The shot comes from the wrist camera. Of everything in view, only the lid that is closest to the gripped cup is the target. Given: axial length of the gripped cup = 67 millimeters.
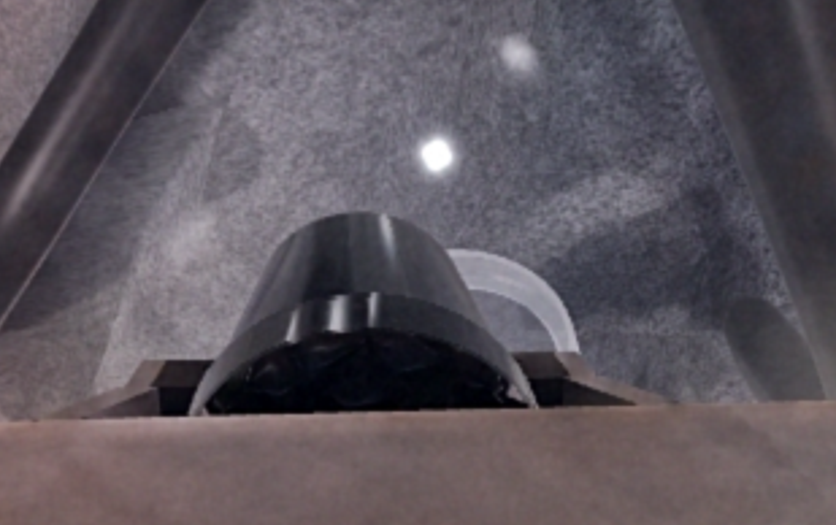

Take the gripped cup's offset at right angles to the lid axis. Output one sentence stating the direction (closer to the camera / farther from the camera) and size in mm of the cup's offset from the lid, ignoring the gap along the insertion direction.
The cup is 29.5 mm closer to the camera.

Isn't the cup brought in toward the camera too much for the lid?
Yes

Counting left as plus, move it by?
-21.8 mm
